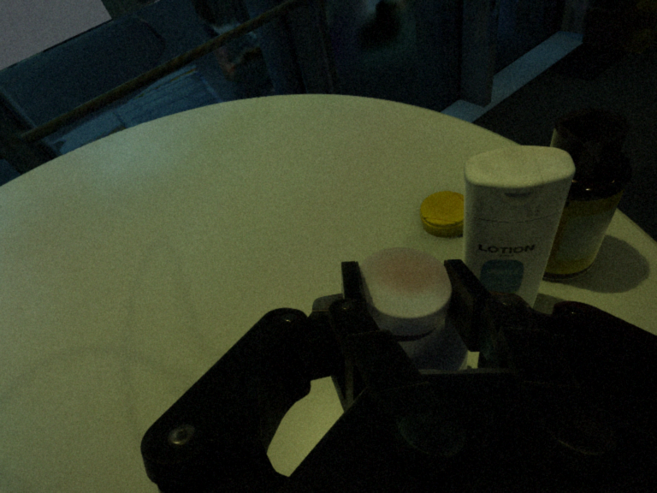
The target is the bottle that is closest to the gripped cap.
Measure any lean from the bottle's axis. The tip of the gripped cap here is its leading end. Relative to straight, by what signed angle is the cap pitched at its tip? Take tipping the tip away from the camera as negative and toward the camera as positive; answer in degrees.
+6°

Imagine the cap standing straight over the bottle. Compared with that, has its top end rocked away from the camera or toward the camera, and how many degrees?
Away from the camera, 6 degrees.

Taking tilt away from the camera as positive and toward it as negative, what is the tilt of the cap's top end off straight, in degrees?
+6°

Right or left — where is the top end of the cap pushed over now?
It is pushed over to the right.

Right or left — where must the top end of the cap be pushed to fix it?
It must be pushed to the left.

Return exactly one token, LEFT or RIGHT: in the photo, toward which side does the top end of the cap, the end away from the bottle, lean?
RIGHT
